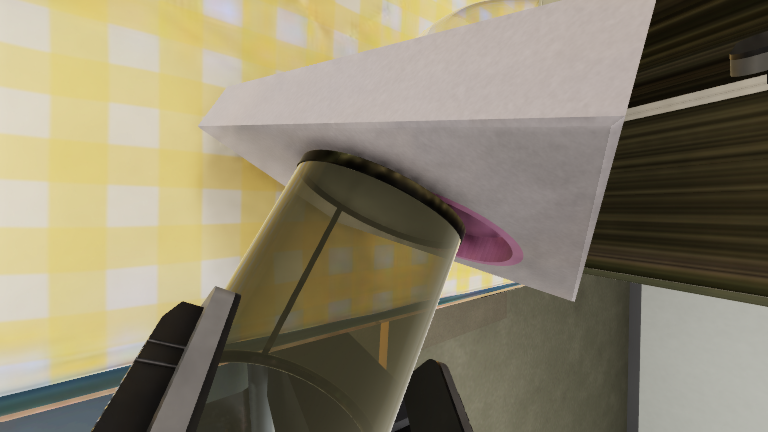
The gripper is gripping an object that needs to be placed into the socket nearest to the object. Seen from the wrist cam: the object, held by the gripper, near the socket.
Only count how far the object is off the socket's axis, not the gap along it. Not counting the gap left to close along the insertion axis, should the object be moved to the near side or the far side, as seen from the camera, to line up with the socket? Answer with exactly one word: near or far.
far
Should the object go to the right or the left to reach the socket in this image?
The right
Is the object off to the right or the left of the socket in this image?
The left
